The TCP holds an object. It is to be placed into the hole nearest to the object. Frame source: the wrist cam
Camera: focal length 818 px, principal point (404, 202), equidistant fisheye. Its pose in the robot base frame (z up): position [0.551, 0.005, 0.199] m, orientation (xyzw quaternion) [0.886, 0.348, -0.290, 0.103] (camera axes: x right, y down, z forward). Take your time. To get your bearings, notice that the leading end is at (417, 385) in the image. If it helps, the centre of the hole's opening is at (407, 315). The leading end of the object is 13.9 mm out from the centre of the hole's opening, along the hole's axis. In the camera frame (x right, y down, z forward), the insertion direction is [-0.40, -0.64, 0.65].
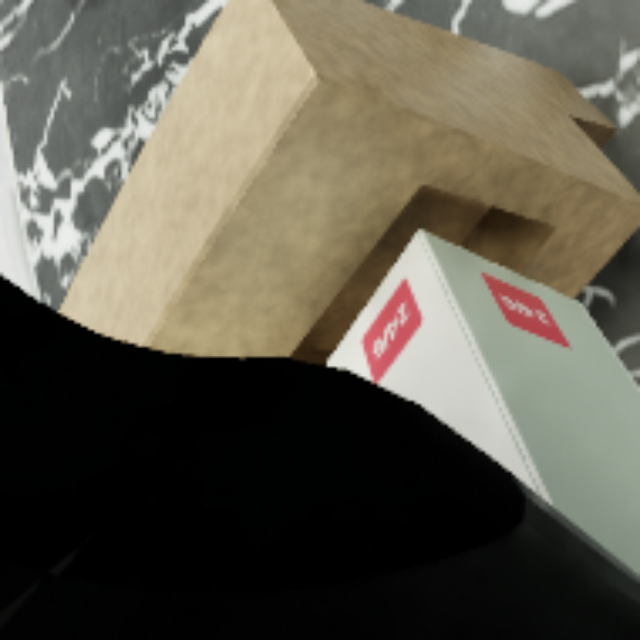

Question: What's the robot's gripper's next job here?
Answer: Tilt the object's tail end 5° right and 18° away from the camera, pivoting on its leading end. Move the object 4.2 mm right. Then slide it straight in.

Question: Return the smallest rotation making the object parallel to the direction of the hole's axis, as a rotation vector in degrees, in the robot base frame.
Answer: [2, 18, -6]

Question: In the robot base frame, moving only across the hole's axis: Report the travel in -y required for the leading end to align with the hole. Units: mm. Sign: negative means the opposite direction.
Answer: -3.2

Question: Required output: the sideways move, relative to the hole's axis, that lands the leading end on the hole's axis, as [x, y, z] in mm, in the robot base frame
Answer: [0.8, 3.2, -2.7]

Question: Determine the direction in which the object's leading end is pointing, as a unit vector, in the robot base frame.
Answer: [-0.82, -0.11, -0.56]
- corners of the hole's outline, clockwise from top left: (422, 183), (558, 227), (396, 410), (255, 400)
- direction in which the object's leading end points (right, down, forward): [-0.22, -0.46, 0.86]
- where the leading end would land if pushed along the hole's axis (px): (385, 325)
